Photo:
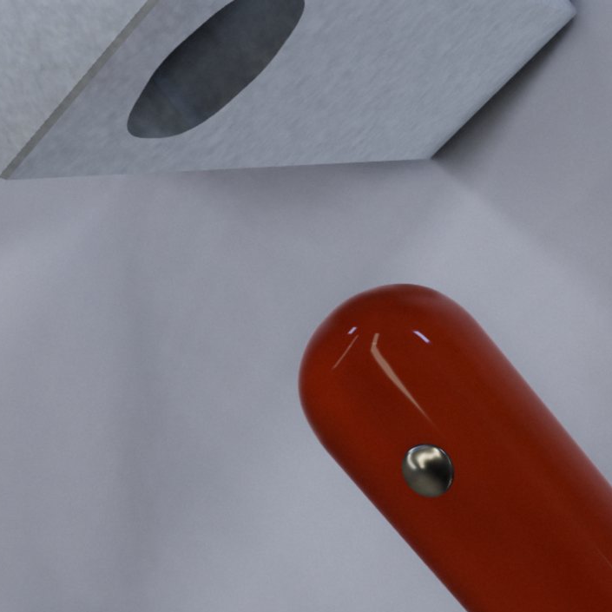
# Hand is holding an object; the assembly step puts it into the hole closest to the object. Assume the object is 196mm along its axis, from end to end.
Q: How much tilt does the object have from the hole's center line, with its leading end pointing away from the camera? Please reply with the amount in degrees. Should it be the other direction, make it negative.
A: -5
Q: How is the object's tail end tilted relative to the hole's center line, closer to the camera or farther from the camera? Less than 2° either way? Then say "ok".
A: Farther
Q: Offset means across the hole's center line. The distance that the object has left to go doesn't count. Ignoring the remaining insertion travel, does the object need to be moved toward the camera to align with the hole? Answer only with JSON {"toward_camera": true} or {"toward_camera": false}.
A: {"toward_camera": true}
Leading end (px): (335, 308)
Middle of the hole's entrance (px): (217, 65)
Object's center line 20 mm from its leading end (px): (478, 475)
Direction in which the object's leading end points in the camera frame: [-0.65, -0.76, 0.03]
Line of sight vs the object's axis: 82°
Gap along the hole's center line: 23.8 mm
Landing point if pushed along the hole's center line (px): (180, 111)
